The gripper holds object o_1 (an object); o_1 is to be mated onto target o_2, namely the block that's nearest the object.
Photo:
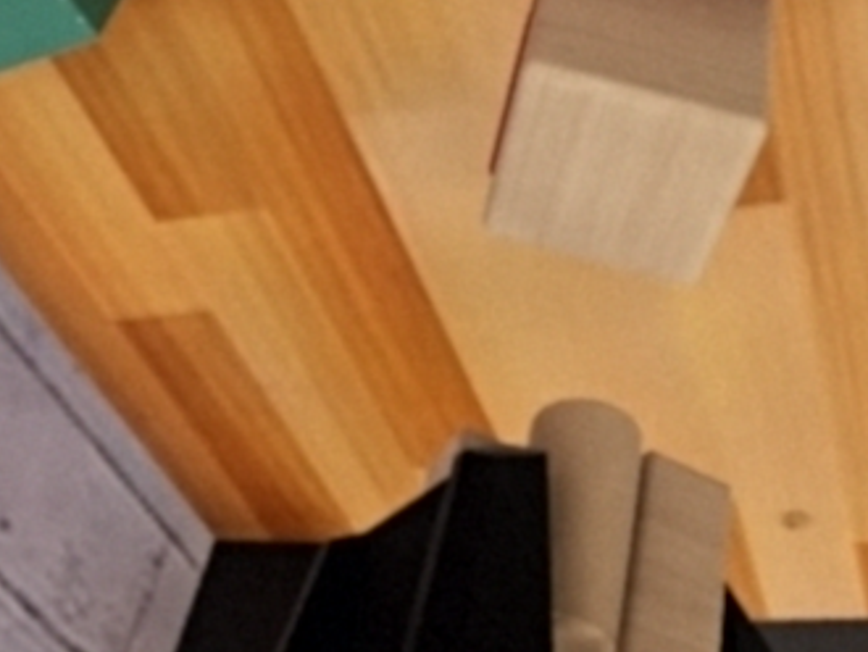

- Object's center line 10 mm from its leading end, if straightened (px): (567, 550)
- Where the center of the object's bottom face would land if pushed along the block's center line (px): (607, 262)
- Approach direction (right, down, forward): [0.15, -0.74, 0.66]
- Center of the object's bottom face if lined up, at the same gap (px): (585, 403)
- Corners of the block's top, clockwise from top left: (524, 66), (771, 129), (696, 292), (478, 238)
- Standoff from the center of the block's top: 3.40 cm
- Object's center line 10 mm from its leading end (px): (564, 551)
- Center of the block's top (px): (616, 187)

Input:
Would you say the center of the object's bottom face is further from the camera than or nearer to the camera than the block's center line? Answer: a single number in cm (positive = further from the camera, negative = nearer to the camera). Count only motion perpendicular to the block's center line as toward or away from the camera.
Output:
1.31

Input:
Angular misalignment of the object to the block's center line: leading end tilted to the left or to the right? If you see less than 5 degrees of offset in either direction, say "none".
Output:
none
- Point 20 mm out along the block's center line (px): (599, 306)
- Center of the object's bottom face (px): (577, 475)
